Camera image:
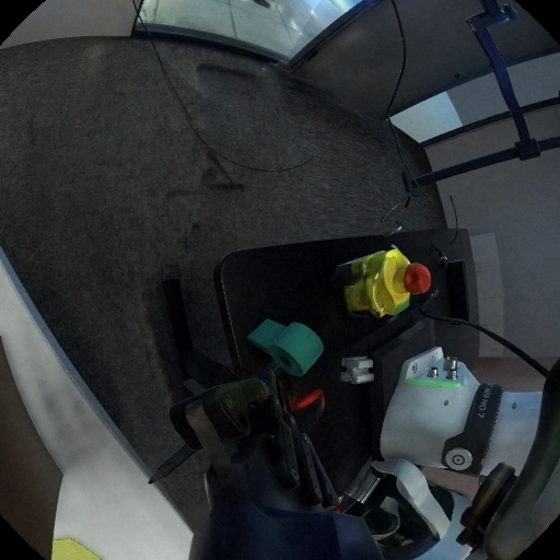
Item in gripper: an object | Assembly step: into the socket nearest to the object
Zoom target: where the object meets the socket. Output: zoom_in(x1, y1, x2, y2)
zoom_in(230, 310, 340, 420)
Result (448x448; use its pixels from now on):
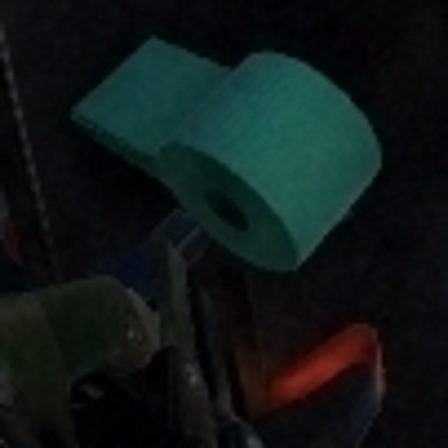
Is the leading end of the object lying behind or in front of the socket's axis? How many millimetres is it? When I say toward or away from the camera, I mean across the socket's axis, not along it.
Hard to tell from this view: probably between 7 mm in front and 5 mm behind. A closer look or another angle would help.
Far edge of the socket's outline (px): (218, 216)
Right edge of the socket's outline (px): (247, 229)
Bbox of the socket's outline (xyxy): [203, 188, 248, 230]
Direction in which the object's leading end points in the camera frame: [0.65, -0.55, 0.51]
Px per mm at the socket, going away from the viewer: 1.7
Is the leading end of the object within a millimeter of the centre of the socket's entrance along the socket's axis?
No
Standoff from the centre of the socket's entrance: 8 mm
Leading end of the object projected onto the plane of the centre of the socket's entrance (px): (217, 200)
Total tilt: 1°
